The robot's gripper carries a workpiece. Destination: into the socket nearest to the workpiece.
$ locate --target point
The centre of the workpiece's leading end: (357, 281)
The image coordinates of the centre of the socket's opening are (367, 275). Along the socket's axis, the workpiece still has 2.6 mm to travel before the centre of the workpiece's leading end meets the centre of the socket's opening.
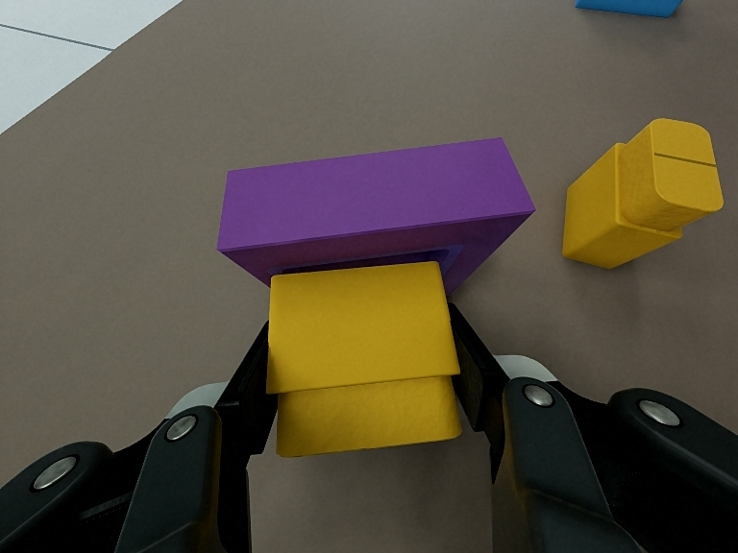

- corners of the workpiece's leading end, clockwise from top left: (268, 275), (440, 259), (422, 286), (294, 298)
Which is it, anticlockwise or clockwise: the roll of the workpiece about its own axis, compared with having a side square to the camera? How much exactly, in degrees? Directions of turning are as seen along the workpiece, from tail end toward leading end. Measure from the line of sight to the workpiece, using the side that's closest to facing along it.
1° anticlockwise
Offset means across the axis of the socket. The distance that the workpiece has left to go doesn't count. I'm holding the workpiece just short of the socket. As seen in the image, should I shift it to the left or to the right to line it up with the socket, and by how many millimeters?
To the right, 4.6 mm
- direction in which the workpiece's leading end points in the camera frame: [-0.10, -0.93, 0.36]
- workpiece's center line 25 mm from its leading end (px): (362, 342)
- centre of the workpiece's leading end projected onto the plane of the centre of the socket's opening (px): (356, 276)
